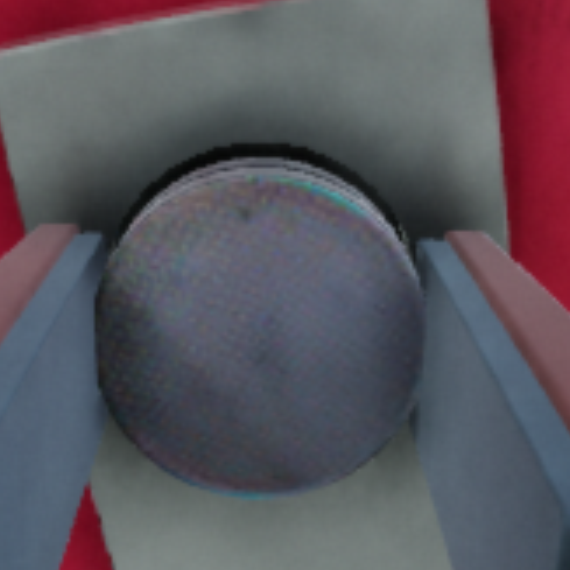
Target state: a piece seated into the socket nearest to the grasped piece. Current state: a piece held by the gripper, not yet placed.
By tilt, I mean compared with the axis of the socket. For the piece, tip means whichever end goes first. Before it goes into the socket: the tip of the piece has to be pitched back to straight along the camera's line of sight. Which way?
Toward the lens
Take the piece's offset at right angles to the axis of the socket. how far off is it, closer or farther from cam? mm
farther, 0.6 mm
